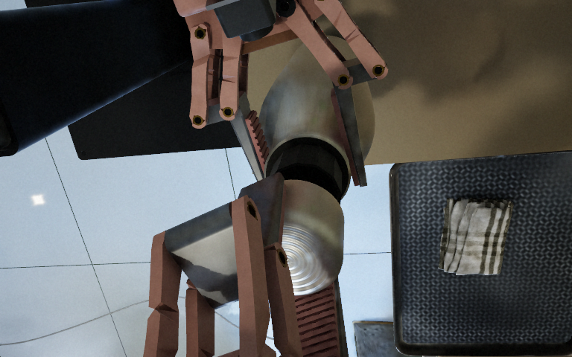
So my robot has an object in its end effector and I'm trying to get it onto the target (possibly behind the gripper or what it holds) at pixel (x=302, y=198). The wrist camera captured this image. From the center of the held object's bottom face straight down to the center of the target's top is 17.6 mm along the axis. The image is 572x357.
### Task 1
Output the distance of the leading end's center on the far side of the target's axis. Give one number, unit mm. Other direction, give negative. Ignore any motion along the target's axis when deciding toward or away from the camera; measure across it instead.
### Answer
2
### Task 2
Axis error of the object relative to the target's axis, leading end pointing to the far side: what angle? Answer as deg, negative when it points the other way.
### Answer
-9
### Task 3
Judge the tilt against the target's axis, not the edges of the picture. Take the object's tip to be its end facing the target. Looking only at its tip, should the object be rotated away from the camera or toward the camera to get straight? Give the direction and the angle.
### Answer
Away from the camera, 9°
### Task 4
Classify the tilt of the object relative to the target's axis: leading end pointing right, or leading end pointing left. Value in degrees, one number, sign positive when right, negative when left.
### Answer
3
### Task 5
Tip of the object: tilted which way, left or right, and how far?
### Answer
3° to the right
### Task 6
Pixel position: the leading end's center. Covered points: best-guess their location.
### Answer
(298, 218)
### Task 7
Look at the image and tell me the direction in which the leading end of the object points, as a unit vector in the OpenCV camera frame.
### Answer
[0.19, -0.53, 0.82]
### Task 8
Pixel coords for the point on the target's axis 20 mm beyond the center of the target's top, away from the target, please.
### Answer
(298, 217)
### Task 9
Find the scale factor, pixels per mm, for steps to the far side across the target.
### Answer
1.7
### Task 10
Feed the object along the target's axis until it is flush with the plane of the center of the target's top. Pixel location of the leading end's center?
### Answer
(301, 201)
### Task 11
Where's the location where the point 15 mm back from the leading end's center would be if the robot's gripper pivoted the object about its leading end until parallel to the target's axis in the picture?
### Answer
(294, 234)
